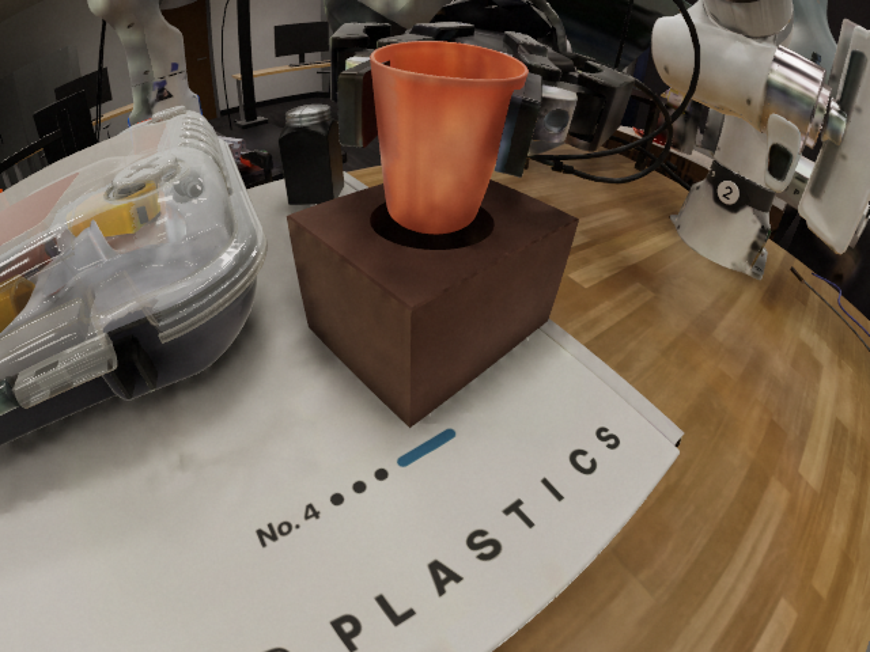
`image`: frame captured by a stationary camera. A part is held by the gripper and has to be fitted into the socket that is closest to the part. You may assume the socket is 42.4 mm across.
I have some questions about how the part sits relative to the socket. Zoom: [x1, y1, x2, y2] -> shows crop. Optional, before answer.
[210, 0, 560, 350]
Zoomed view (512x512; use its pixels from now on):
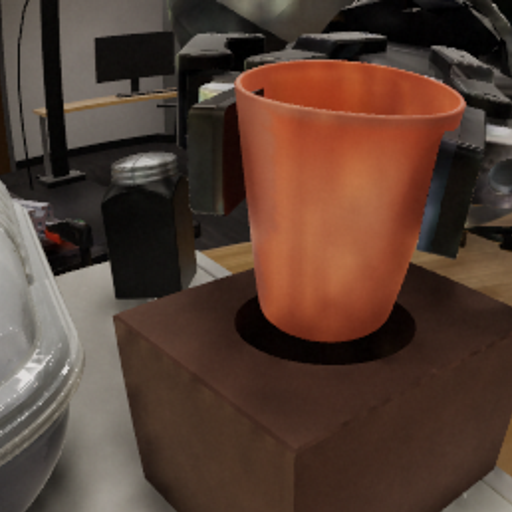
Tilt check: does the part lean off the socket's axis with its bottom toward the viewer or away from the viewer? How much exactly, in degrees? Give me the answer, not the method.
12° away
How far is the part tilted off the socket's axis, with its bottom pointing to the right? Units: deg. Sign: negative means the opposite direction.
-3
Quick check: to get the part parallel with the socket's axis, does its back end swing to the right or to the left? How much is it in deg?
3° left
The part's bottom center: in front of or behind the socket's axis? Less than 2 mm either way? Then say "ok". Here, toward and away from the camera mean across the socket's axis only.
ok
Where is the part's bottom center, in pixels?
(325, 303)
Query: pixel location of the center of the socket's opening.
(325, 318)
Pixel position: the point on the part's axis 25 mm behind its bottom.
(336, 208)
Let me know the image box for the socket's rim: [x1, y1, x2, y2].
[234, 283, 415, 364]
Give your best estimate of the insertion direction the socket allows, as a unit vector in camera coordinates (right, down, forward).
[-0.05, 0.73, 0.68]
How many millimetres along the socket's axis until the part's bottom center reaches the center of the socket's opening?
4 mm
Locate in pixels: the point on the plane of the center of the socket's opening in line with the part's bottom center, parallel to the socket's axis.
(324, 316)
